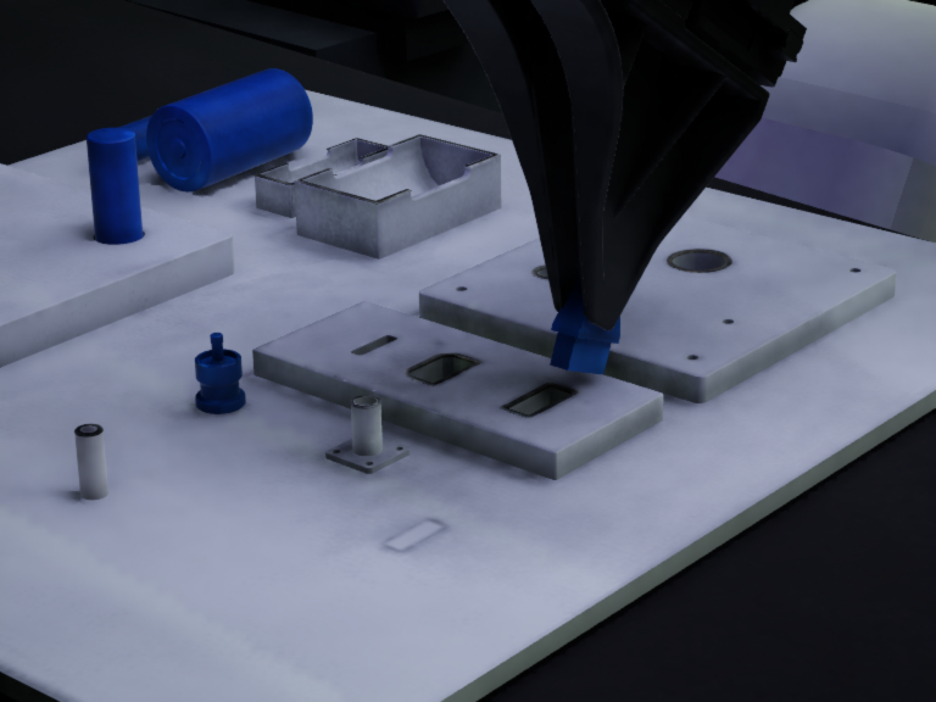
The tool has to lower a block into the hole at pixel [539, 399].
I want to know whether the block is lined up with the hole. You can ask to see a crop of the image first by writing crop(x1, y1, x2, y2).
crop(490, 280, 690, 480)
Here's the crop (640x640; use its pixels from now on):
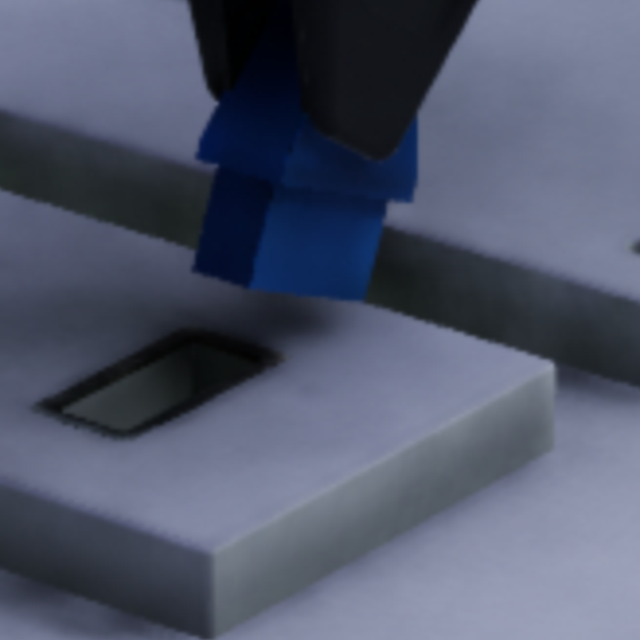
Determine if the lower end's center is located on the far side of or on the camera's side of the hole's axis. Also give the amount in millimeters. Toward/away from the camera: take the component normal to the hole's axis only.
Far side, 9.4 mm
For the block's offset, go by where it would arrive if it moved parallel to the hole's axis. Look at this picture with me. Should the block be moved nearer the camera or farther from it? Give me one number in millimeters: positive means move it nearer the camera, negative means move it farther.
+9.4 mm
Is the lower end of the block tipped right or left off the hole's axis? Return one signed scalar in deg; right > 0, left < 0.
-14.0
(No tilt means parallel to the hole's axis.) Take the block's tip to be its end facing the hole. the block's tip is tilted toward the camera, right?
yes
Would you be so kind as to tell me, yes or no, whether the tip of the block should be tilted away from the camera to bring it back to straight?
Yes
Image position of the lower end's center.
[278, 287]
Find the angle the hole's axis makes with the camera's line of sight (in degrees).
65.5°
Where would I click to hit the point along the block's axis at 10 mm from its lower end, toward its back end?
[304, 179]
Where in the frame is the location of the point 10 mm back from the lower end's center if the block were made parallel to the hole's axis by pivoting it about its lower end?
[278, 184]
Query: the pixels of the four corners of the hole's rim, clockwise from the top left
[49, 408], [192, 334], [266, 358], [125, 433]
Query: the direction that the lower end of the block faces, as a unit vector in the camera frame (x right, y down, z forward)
[-0.24, 0.97, 0.09]
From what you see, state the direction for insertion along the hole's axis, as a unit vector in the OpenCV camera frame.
[0.02, 0.92, 0.40]
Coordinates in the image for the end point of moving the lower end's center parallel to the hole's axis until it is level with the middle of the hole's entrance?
[278, 339]
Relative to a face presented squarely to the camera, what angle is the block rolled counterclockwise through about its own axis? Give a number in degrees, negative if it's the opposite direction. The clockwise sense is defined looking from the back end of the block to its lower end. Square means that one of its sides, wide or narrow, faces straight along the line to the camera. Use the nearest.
-34.6
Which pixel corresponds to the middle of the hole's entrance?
[159, 383]
